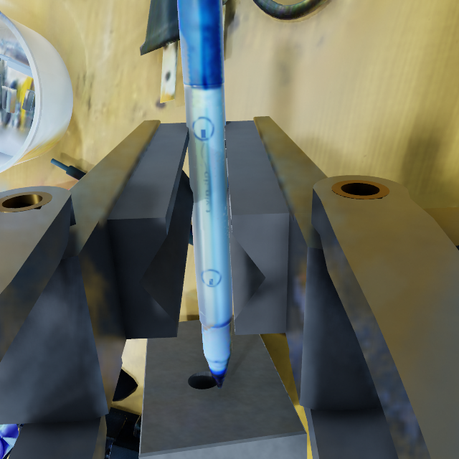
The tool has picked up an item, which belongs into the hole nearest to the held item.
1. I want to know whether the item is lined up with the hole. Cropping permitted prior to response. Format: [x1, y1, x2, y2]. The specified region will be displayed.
[100, 220, 290, 410]
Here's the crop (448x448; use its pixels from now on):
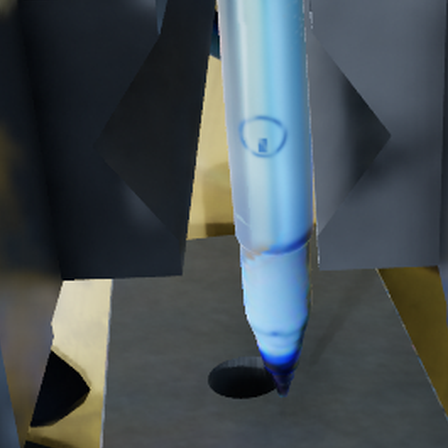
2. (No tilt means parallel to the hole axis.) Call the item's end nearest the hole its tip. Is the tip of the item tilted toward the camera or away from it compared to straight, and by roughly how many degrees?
Away from the camera, 12.2°
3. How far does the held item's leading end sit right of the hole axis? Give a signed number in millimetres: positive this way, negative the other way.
5.2
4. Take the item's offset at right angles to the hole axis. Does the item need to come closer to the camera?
No.
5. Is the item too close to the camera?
Yes.
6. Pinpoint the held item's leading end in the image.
(283, 396)
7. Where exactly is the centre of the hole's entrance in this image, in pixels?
(245, 376)
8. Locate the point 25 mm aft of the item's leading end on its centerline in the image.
(275, 251)
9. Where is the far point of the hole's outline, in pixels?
(245, 356)
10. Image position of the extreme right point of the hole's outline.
(283, 373)
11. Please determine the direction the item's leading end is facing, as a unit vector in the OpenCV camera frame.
[0.03, 0.90, 0.43]
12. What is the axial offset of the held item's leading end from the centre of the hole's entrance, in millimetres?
1.7
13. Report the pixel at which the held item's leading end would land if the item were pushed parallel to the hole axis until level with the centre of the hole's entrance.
(283, 407)
